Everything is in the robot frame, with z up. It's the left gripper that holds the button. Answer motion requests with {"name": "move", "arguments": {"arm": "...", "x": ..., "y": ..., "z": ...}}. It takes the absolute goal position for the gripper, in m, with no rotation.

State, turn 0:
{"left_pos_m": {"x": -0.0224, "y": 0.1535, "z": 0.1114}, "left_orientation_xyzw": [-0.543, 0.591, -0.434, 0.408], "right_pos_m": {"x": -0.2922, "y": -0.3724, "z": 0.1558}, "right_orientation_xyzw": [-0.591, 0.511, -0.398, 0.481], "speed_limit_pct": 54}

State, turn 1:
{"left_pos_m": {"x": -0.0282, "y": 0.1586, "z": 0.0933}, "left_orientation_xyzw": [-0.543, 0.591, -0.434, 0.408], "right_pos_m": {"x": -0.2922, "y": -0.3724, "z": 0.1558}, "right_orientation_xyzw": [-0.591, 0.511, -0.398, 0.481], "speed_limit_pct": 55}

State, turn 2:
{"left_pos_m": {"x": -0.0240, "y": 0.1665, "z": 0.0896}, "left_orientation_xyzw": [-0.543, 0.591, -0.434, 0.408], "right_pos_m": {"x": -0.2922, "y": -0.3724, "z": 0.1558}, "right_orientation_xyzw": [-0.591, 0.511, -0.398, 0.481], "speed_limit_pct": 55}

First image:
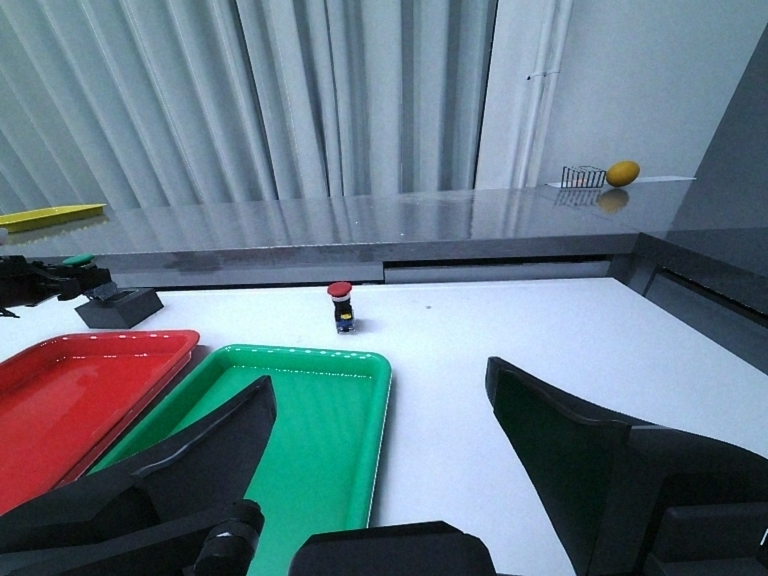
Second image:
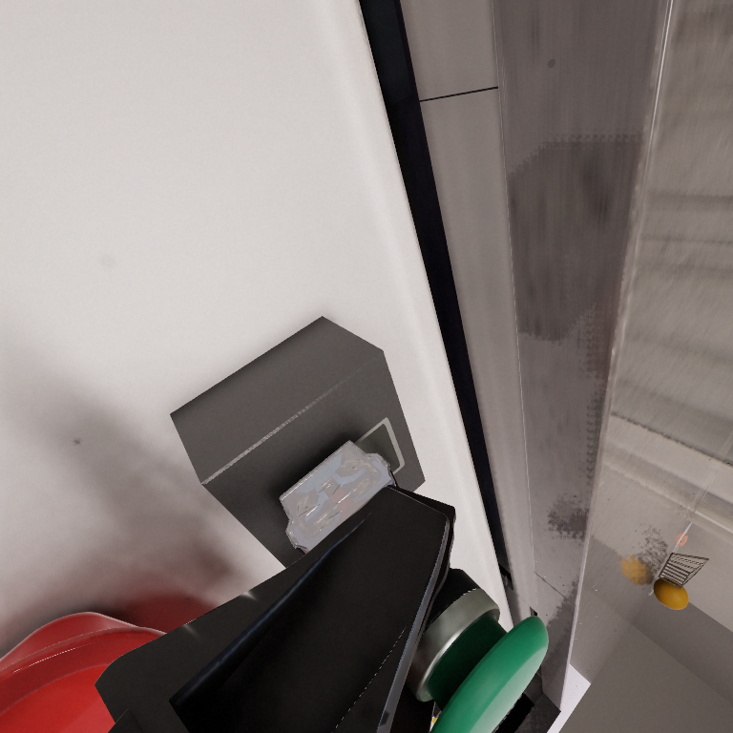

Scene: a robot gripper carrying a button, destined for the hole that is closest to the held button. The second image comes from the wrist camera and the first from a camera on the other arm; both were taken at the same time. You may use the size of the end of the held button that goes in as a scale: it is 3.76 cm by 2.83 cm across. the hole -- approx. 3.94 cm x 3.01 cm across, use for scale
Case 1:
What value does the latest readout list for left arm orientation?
[-0.543, 0.591, -0.434, 0.408]
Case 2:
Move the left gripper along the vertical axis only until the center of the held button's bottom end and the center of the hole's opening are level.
{"name": "move", "arguments": {"arm": "left", "x": -0.0240, "y": 0.1665, "z": 0.0829}}
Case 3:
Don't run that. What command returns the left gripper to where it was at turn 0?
{"name": "move", "arguments": {"arm": "left", "x": -0.0224, "y": 0.1535, "z": 0.1114}}
